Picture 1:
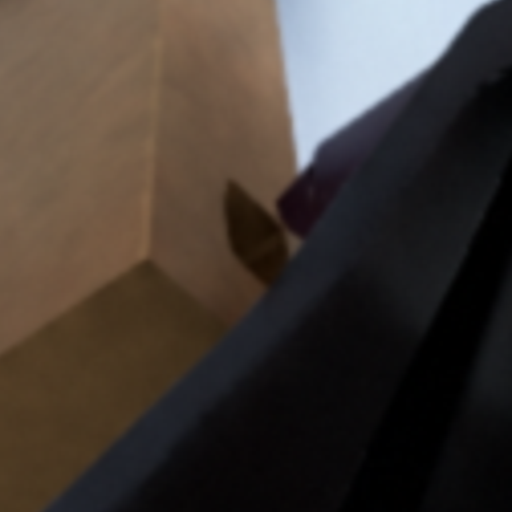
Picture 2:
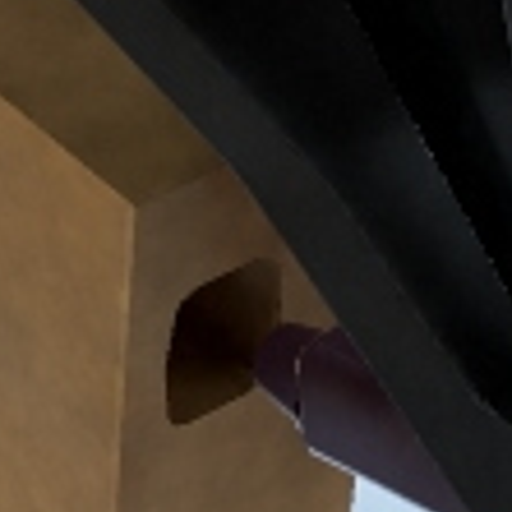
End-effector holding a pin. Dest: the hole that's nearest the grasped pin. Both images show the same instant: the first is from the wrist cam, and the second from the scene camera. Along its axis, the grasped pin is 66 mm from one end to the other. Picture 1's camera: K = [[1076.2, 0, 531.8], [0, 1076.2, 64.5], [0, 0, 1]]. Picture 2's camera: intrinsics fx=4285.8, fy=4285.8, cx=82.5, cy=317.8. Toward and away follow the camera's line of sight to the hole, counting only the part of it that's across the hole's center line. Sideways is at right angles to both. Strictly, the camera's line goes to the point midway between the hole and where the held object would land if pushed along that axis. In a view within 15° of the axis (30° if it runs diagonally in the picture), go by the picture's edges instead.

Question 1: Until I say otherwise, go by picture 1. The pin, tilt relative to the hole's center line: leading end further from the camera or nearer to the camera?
further
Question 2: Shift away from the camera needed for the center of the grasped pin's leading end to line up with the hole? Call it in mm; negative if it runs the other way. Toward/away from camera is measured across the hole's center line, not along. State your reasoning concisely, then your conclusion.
Picture 1: leading end at [297, 218], hole at [259, 240]
Picture 2: leading end at [278, 355], hole at [223, 341]
Let g be the gap along the axis, d the offset away from picture 1's camera, and s the offset downward in picture 1
s ≈ 0.3 mm
In picture 1 it looks 3.9 mm out along the axis: 0.94 g + 0.34 d = 3.9
In picture 2 it looks -1.7 mm across the axis (down is positive): 0.94 d + 0.33 s = -1.7
Solving: g = 4.8 mm, d = -1.9 mm
Final answer: 1.9
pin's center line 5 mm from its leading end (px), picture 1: [337, 191]
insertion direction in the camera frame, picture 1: [-0.83, 0.55, 0.06]
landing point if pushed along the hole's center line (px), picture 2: [234, 317]
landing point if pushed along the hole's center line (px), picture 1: [254, 246]
